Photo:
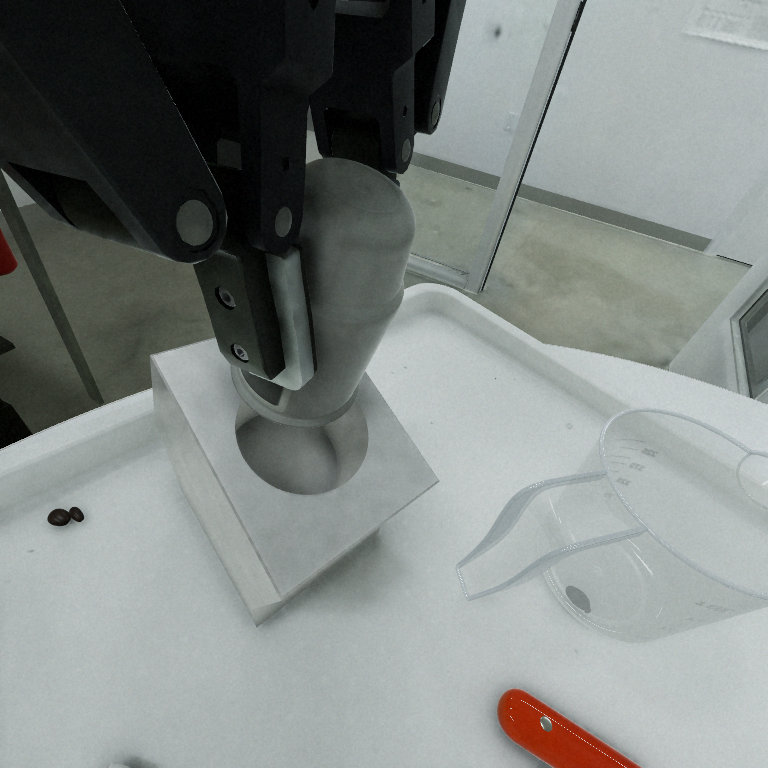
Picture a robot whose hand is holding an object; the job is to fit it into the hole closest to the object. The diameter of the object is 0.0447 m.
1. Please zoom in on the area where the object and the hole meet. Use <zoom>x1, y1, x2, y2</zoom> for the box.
<zoom>0, 130, 430, 560</zoom>
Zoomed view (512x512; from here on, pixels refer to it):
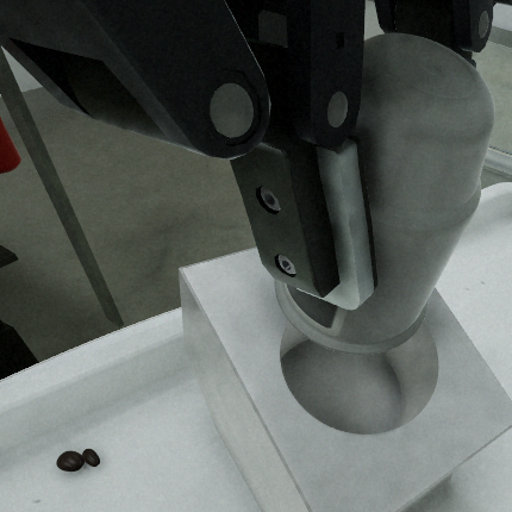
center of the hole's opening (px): [364, 354]
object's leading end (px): [354, 290]
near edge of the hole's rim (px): [327, 425]
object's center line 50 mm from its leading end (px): [399, 161]
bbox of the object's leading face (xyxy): [275, 234, 424, 356]
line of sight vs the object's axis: 37°
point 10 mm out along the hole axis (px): [373, 340]
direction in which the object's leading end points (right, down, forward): [-0.36, 0.55, 0.76]
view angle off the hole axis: 28°
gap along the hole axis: 9.3 mm
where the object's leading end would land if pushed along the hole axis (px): [346, 305]
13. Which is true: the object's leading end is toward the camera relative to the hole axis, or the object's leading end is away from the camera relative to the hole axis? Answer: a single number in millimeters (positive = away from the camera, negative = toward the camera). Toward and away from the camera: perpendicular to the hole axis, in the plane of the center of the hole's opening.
12.1
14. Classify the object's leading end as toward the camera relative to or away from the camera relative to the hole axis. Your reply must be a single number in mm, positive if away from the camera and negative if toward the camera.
12.1
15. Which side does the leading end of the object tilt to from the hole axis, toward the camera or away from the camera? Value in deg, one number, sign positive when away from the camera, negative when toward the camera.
-2
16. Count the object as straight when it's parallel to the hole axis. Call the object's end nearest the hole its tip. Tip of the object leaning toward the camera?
Yes
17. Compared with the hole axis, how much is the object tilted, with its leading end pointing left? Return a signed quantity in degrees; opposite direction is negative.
-4
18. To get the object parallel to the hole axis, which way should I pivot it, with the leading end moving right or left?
left
